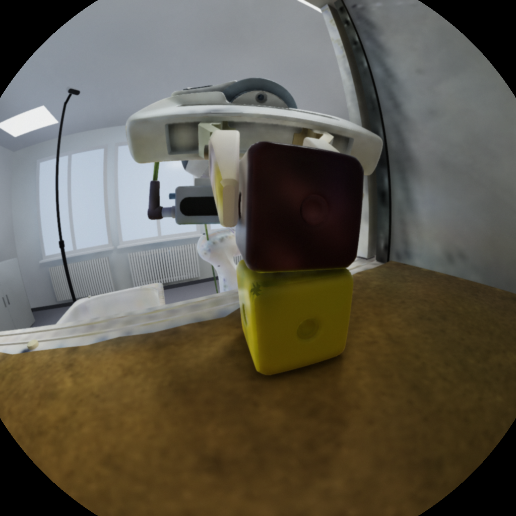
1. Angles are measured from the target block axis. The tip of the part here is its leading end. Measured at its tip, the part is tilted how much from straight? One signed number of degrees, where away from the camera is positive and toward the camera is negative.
+2°
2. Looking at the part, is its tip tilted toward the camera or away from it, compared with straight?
away
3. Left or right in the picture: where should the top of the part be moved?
Left
